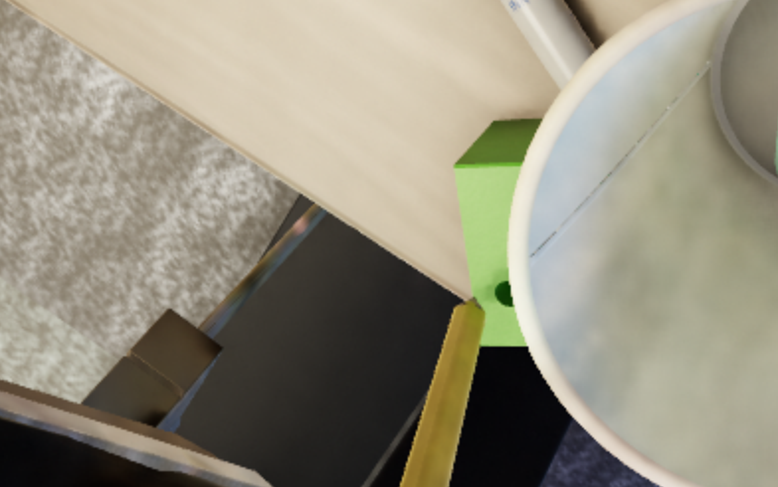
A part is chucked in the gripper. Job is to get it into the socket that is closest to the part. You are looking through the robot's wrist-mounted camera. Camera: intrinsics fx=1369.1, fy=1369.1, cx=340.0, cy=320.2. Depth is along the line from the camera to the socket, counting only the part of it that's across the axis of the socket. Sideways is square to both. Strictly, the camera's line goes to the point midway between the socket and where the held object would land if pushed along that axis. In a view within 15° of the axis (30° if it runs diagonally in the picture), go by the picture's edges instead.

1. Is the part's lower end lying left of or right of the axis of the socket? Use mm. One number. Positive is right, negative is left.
-5.8

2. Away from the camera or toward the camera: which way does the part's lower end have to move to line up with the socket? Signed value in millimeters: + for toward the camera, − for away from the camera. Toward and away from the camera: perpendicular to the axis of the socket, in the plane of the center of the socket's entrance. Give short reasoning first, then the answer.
Leading end at (474,297), socket at (508,293)
Gap along the axis ≈ 0.9 mm
Pushed straight in, it lands at (475,296)
Its miss has a component of 20.2 px away from the camera
Scale that way ≈ 3.82 px/mm
Offset = 20.2 / 3.82 = 5.3 mm
Answer: 5.3

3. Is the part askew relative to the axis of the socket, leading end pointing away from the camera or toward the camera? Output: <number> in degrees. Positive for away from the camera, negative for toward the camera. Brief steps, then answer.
Leading end at (474,297)
50 mm back along its center line: (455,368)
If it were straight, that would be at (397,406)
The difference has a component of 57.8 px toward the camera
At about 4.19 px/mm, that's 57.8 / 4.19 = 13.8 mm
Its back end leans asin(13.8 / 50) = 16° that way, so its leading end points away from the camera
Answer: 16

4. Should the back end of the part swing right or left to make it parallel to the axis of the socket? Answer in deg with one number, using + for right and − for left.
-6
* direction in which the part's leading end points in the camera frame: [0.16, -0.29, 0.94]
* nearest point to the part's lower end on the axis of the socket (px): (507,295)
